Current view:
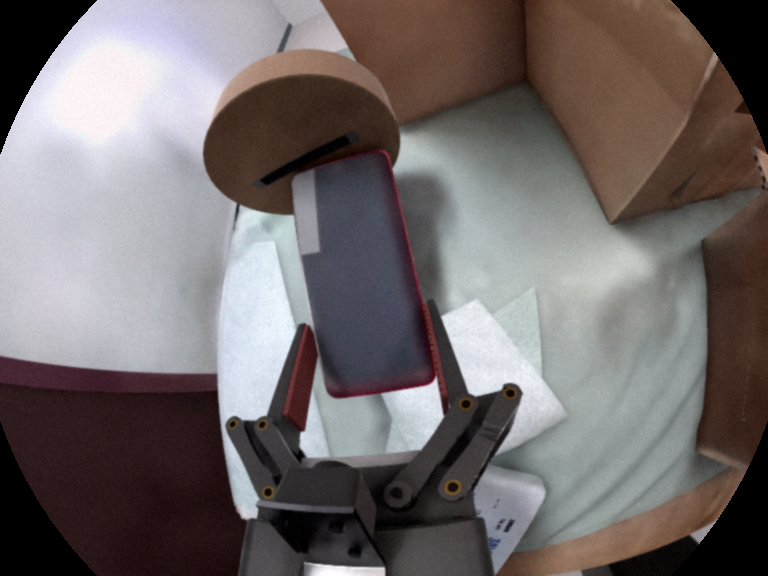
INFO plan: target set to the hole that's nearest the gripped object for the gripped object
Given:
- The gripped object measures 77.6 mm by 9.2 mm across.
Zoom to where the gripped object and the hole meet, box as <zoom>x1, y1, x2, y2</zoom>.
<zoom>90, 60, 540, 510</zoom>
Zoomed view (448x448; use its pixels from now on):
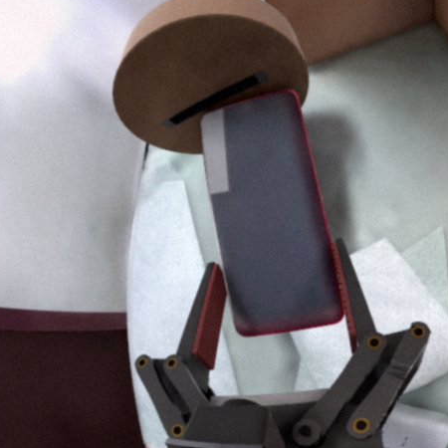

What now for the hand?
Tilt the gripped object's rear end 2.4° left and 12.2° closer to the camera, pivoting on its leading end. Roll it 10.5° counterclockwise, as seen from its rear end. Shift the gripped object 27.0 mm left and 2.7 mm closer to the camera. Then guide it straight in.
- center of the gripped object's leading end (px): x=246, y=102
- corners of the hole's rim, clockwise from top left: x=168, y=119, x=253, y=74, x=259, y=83, x=176, y=125
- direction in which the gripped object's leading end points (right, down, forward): [-0.20, -0.98, 0.07]
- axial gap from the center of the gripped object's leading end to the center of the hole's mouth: 3.8 mm
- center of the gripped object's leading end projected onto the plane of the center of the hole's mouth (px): x=246, y=99
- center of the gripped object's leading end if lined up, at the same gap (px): x=211, y=104
